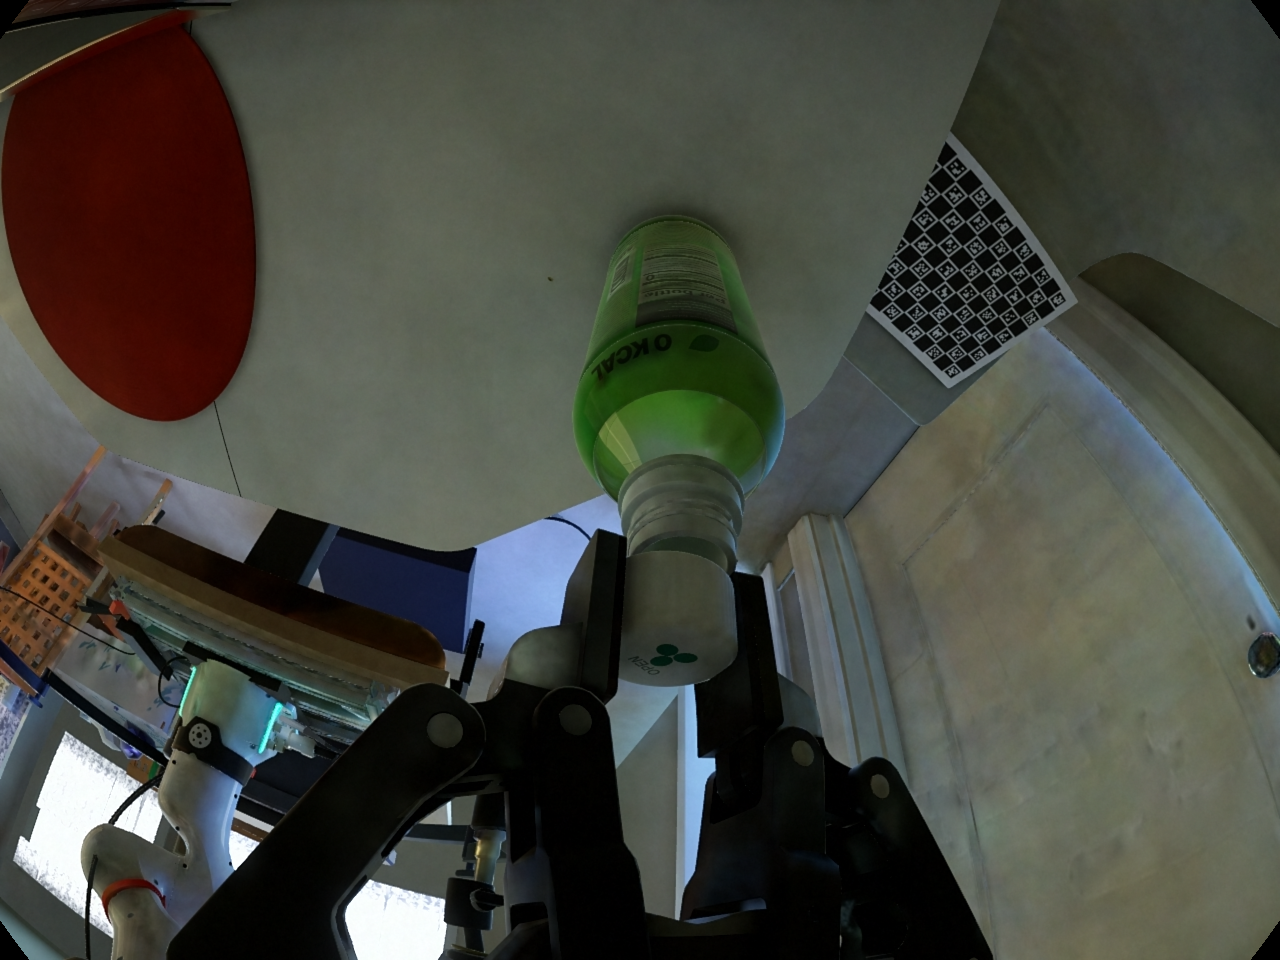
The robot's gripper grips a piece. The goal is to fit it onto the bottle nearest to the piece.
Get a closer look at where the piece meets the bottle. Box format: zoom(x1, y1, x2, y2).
zoom(540, 490, 770, 720)
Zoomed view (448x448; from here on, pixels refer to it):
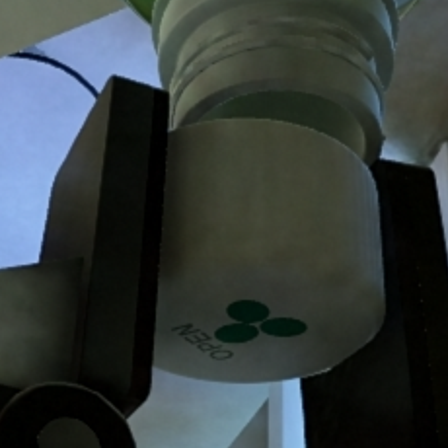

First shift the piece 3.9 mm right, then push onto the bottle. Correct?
Not yet. Swing the piece's tail end 3 degrees to the near side, pivoting on its leading end. Then make that move, and guide it straight on.
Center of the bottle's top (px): [278, 151]
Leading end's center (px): [244, 195]
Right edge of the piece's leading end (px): [376, 193]
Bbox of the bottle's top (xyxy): [172, 78, 384, 213]
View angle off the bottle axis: 50 degrees
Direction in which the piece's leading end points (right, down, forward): [0.04, -0.69, 0.72]
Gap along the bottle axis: 6.7 mm
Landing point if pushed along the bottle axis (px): [244, 149]
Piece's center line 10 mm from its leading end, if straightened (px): [243, 268]
